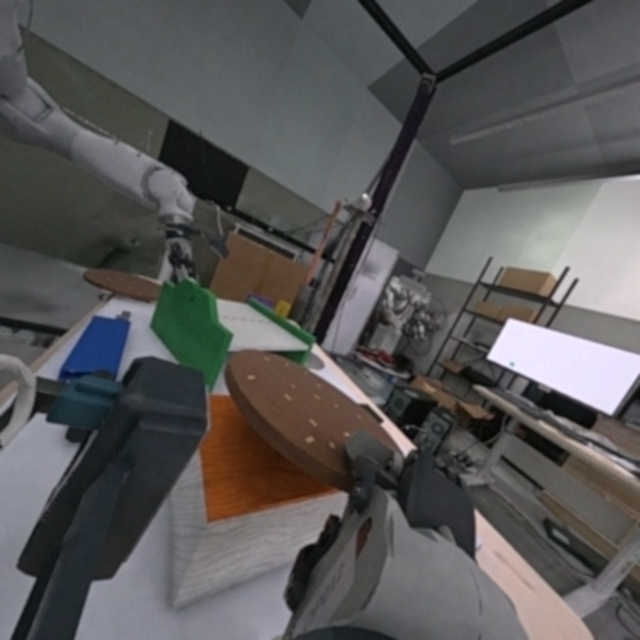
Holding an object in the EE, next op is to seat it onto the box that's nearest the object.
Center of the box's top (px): [312, 434]
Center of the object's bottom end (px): [315, 411]
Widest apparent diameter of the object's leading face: 218 px
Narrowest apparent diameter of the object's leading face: 79 px
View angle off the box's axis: 57°
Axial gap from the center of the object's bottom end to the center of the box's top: 37.2 mm
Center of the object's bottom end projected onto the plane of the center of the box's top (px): [299, 446]
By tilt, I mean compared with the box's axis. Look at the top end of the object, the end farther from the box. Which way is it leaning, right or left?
Right
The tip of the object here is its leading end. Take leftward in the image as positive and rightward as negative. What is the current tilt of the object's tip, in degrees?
7°
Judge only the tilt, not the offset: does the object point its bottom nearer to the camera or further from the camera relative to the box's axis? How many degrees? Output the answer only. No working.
Nearer, 9°
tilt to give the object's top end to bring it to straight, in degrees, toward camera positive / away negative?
+9°
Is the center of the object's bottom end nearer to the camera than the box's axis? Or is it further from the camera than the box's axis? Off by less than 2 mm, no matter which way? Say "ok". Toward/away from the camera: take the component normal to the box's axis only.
Nearer
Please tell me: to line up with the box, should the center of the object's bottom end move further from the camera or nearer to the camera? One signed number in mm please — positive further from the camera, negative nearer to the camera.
25.4
